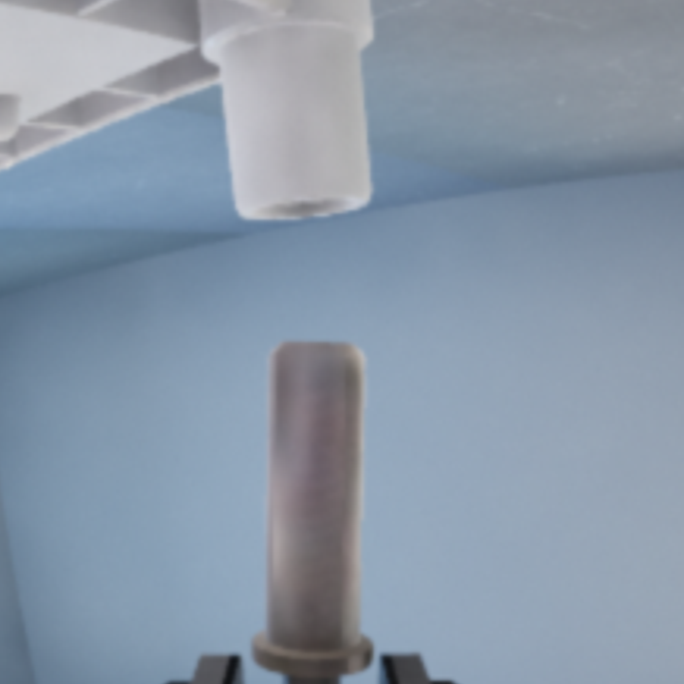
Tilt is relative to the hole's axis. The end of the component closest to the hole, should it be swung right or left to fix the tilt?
It should be swung left.

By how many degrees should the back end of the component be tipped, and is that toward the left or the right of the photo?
8°, toward the right.

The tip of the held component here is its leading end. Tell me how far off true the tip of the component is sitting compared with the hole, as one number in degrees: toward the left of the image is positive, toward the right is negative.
-8°
